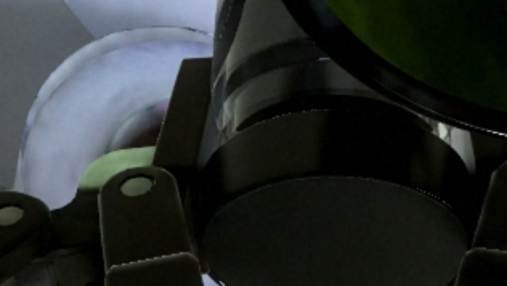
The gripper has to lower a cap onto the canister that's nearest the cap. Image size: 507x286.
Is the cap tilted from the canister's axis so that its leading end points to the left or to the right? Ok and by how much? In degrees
0°
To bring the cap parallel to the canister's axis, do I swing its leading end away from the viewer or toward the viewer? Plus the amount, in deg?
toward, 7°
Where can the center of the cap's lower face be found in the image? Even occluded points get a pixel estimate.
[334, 193]
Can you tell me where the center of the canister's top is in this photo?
[333, 125]
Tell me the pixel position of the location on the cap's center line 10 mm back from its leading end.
[334, 245]
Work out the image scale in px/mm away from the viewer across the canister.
3.0
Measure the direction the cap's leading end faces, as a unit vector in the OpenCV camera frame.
[0.05, -0.77, 0.63]
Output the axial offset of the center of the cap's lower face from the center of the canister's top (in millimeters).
13 mm
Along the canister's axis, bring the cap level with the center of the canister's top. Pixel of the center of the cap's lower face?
[334, 126]
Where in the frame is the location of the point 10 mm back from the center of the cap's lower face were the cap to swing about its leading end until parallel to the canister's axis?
[334, 249]
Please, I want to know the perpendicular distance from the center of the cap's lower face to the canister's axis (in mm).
1 mm
